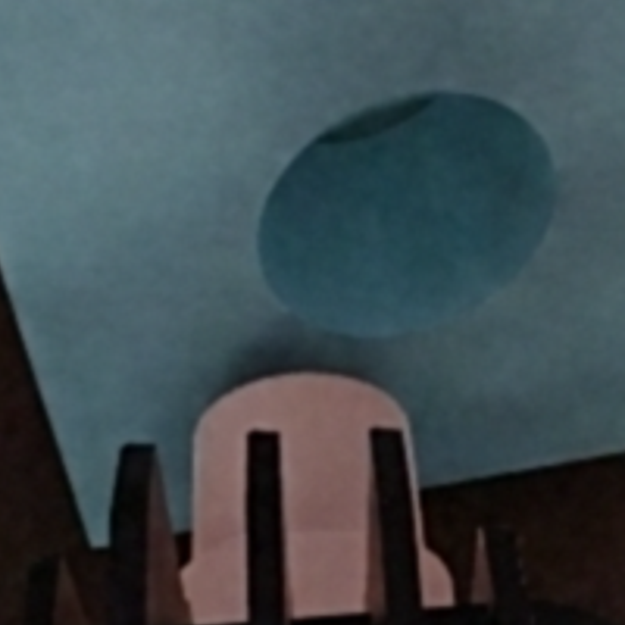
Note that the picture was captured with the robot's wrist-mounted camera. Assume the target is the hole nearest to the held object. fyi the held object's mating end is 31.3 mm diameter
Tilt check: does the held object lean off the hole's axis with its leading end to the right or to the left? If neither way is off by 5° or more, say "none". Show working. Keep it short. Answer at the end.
Leading end at (301, 431)
10 mm back along its center line: (305, 508)
If it were straight, that would be at (316, 501)
The difference has a component of 13.4 px to the left
At about 8.94 px/mm, that's 13.4 / 8.94 = 1.5 mm
Its rear end leans asin(1.5 / 10) = 9° that way, so its leading end points to the right
Answer: right

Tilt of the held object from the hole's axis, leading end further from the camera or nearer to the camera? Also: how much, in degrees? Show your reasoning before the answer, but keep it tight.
Leading end at (301, 431)
10 mm back along its center line: (305, 508)
If it were straight, that would be at (316, 501)
The difference has a component of 5.5 px further from the camera
At about 5.36 px/mm, that's 5.5 / 5.36 = 1.0 mm
Its rear end leans asin(1.0 / 10) = 6° that way, so its leading end points nearer to the camera
Answer: nearer, 6°

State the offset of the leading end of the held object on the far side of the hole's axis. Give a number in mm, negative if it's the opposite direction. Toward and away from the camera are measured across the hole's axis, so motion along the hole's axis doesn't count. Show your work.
Leading end at (301, 431), hole at (406, 226)
Gap along the axis ≈ 8.9 mm
Pushed straight in, it lands at (288, 372)
Its miss has a component of 106.0 px further from the camera
Scale that way ≈ 6.44 px/mm
Offset = 106.0 / 6.44 = 16.5 mm
Answer: 16.5

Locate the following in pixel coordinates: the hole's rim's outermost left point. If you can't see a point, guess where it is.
(261, 270)

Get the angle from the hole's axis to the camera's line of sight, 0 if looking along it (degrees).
45°

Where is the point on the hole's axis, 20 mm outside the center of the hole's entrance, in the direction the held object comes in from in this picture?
(448, 370)

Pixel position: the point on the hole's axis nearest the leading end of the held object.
(424, 288)
